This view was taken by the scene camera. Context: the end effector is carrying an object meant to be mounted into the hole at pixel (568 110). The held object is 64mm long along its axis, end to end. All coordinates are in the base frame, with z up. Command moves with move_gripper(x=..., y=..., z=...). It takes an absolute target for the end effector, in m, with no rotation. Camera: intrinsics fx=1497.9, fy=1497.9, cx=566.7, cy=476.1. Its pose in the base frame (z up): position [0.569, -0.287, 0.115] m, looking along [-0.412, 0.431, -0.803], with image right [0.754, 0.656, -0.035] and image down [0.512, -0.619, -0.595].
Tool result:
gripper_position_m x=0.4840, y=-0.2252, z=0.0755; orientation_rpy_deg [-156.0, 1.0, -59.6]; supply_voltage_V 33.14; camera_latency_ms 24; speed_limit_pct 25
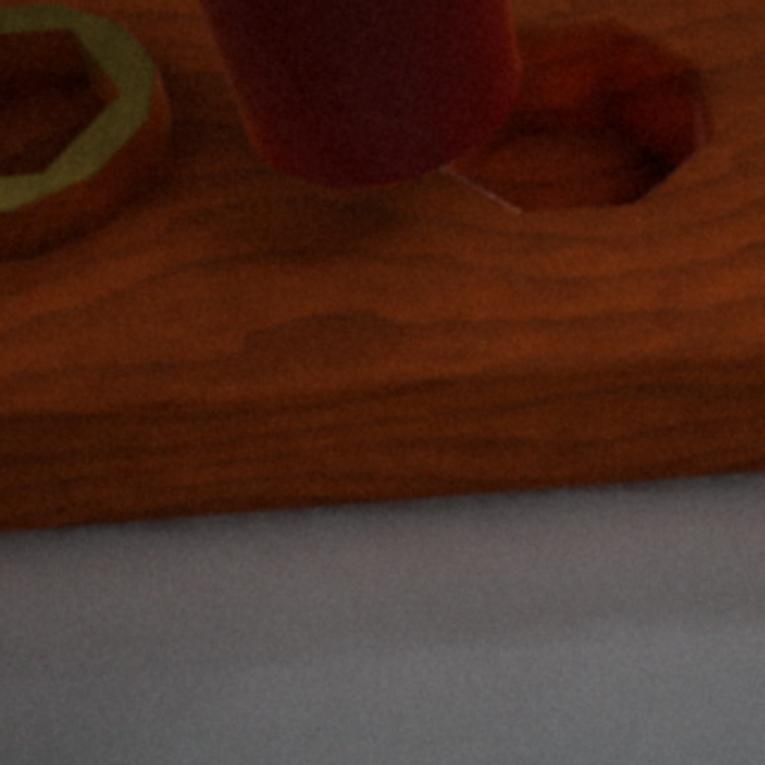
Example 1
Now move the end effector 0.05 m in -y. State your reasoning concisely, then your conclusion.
Now at x=0.4840, y=-0.2252, z=0.0755
Move by x=0.0000, y=-0.0500, z=0.0000
x: 0.4840 + 0.0000 = 0.4840
y: -0.2252 - 0.0500 = -0.2752
z: 0.0755 + 0.0000 = 0.0755
Final answer: move_gripper(x=0.4840, y=-0.2752, z=0.0755)

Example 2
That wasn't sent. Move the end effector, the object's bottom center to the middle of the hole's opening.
move_gripper(x=0.4870, y=-0.2053, z=0.0629)
